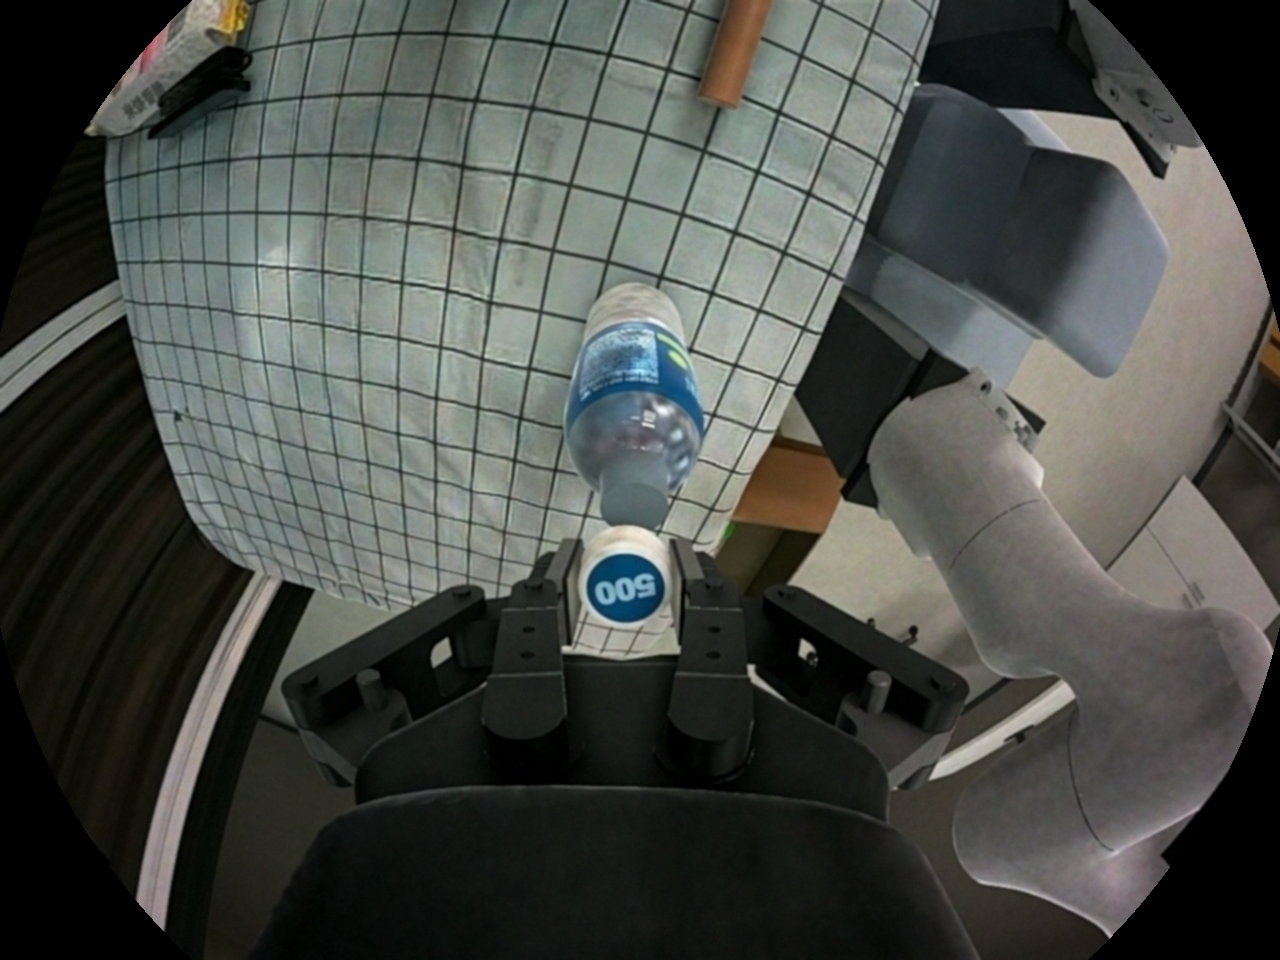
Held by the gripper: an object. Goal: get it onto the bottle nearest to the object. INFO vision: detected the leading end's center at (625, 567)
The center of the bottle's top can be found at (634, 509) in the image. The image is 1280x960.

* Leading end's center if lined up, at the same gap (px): (634, 546)
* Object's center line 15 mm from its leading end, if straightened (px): (625, 602)
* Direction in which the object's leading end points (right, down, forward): [-0.02, -0.22, 0.98]
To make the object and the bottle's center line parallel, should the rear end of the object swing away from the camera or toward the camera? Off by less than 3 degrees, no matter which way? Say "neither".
Away
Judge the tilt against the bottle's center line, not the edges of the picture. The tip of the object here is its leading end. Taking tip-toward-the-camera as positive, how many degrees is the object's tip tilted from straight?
-26.9 degrees
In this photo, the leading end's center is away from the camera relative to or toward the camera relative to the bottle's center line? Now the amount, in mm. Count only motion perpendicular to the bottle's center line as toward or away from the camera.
Away, 10.9 mm
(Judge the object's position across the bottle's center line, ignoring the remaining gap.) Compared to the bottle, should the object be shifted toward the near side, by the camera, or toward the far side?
Toward the near side, 10.9 mm.
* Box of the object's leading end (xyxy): [581, 525, 670, 606]
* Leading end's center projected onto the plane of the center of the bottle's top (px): (626, 530)
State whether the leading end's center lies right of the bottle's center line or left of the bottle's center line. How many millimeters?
Left, 2.9 mm
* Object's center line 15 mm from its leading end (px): (625, 586)
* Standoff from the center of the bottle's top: 18.1 mm
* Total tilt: 26.9 degrees
